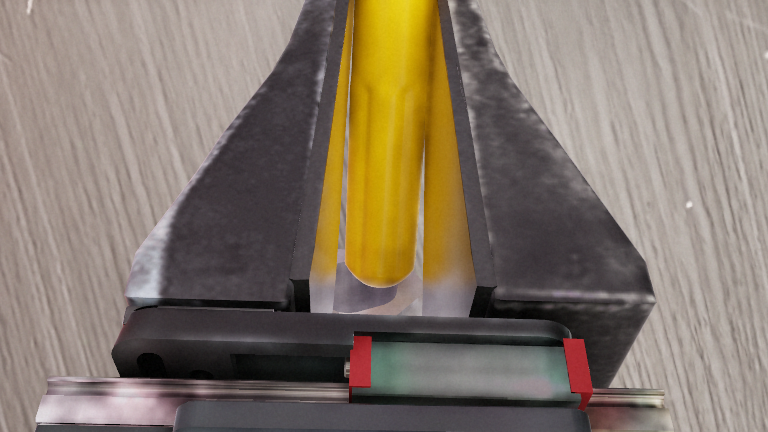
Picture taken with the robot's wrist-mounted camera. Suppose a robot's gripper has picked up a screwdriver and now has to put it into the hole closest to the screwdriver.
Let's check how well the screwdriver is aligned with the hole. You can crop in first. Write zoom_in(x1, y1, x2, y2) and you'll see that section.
zoom_in(200, 30, 550, 380)
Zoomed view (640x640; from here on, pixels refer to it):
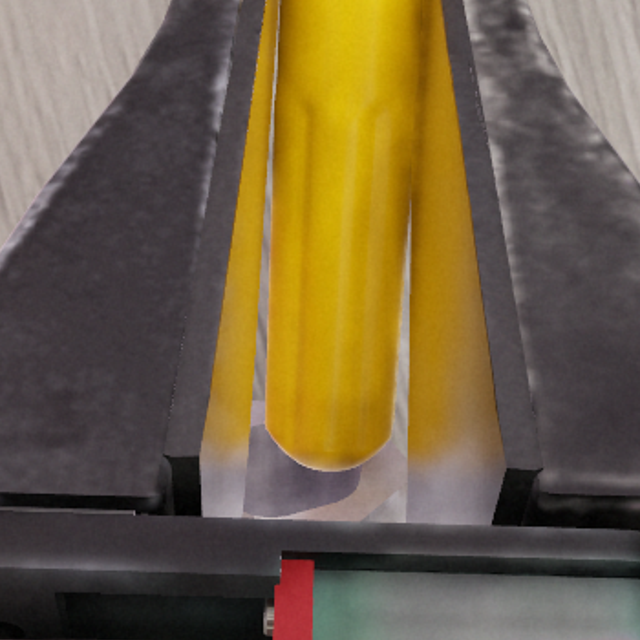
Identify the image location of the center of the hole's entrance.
(281, 465)
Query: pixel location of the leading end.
(328, 462)
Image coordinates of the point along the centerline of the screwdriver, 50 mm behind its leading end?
(348, 74)
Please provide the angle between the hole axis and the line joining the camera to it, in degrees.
56°
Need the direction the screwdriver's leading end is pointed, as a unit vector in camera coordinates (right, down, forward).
[-0.05, 0.90, 0.43]
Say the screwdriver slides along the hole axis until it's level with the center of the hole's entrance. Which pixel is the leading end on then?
(328, 479)
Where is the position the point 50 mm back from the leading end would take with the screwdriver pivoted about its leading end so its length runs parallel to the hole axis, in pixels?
(317, 83)
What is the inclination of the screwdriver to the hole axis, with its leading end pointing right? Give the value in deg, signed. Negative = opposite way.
-4
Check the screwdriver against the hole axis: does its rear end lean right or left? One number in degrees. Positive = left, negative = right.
-4
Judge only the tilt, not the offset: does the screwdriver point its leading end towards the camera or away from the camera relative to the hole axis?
towards
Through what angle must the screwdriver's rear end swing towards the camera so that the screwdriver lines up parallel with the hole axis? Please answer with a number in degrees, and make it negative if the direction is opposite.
4
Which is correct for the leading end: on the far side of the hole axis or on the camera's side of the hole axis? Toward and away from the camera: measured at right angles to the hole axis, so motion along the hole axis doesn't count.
camera's side
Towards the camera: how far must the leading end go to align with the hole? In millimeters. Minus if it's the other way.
-3.5
